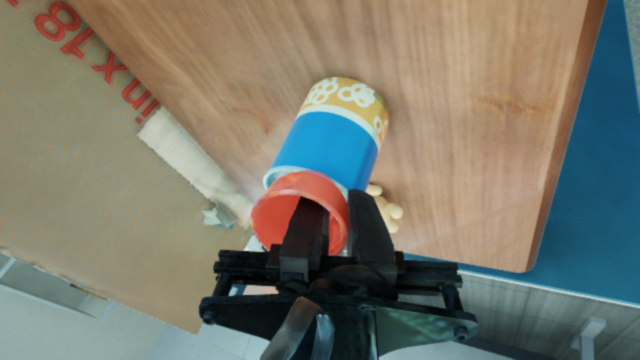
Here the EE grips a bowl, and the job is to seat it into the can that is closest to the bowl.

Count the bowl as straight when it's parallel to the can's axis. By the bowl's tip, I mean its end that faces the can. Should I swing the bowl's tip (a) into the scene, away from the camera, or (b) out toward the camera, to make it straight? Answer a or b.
b
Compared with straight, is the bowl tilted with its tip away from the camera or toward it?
It's tilted with its tip away from the camera.
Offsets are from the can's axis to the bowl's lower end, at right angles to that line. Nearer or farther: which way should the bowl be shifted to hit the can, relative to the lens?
Farther
